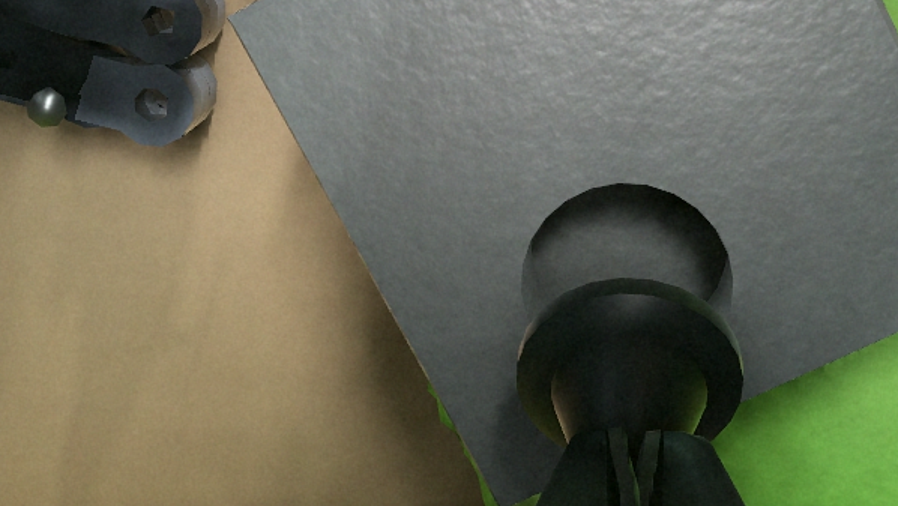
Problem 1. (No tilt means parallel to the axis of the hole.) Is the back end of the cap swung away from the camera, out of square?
Yes
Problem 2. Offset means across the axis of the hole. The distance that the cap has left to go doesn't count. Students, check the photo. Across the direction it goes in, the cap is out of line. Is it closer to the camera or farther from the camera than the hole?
Closer
